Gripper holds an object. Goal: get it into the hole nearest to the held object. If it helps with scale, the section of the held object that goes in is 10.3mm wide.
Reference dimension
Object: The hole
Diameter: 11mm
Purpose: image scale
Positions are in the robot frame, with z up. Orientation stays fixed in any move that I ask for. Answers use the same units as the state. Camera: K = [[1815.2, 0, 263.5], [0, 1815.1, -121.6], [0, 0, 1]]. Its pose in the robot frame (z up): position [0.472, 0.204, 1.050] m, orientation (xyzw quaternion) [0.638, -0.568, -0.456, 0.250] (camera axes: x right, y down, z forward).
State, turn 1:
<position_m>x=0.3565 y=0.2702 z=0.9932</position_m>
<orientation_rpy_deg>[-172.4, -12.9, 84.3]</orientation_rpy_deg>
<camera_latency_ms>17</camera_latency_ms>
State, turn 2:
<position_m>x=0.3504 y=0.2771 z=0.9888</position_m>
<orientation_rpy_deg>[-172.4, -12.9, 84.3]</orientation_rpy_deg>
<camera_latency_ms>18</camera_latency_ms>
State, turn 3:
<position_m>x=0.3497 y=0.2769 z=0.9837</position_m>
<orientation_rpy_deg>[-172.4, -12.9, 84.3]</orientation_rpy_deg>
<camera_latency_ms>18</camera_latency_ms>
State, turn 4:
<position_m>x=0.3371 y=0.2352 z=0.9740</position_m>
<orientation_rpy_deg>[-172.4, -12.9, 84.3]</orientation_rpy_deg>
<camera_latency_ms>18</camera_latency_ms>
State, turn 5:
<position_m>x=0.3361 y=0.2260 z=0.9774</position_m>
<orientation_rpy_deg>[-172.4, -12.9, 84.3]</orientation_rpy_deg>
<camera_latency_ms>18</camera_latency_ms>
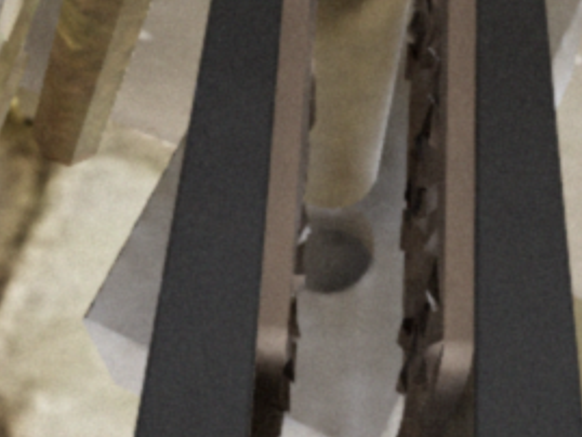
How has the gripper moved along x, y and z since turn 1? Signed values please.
x=-0.0204 y=-0.0442 z=-0.0158
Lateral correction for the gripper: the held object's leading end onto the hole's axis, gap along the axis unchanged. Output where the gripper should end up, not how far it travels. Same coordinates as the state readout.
x=0.3361 y=0.2247 z=0.9842
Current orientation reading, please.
[-172.4, -12.9, 84.3]
